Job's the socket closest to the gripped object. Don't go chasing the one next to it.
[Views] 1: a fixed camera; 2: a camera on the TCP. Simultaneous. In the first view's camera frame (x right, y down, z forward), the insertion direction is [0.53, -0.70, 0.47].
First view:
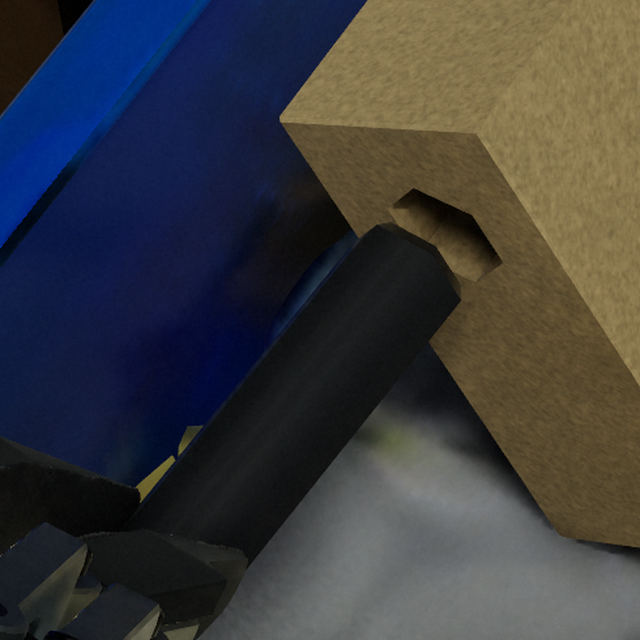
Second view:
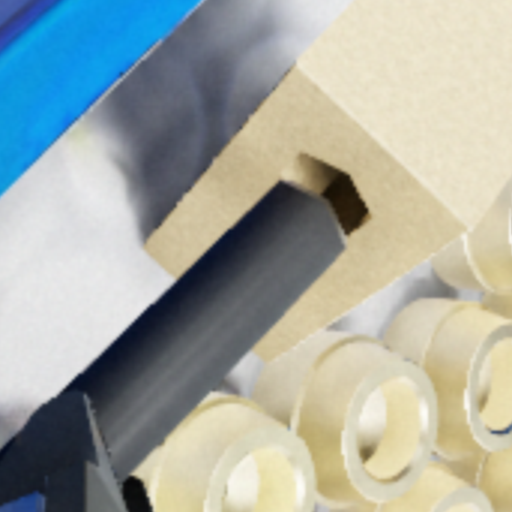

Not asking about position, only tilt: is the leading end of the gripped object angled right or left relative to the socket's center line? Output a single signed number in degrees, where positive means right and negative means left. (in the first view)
3
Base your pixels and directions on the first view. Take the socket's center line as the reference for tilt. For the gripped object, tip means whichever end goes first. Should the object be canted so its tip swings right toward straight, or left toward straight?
Left
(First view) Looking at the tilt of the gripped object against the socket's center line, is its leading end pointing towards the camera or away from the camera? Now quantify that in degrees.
2° towards
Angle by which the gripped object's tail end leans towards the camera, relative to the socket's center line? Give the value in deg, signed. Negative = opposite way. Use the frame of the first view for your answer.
-2
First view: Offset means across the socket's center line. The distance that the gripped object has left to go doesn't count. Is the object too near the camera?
Yes
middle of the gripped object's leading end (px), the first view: (416, 260)
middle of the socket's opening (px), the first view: (444, 235)
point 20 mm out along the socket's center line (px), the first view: (365, 346)
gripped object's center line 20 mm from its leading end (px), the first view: (327, 369)
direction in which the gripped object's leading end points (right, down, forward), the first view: [0.58, -0.69, 0.43]
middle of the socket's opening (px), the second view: (325, 194)
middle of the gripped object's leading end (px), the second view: (309, 216)
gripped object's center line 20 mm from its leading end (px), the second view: (230, 296)
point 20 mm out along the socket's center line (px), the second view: (254, 278)
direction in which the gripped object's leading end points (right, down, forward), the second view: [0.66, -0.62, 0.42]
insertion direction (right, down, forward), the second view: [0.62, -0.67, 0.41]
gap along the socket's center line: 6.1 mm
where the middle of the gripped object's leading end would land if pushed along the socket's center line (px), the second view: (330, 191)
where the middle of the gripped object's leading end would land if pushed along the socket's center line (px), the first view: (440, 227)
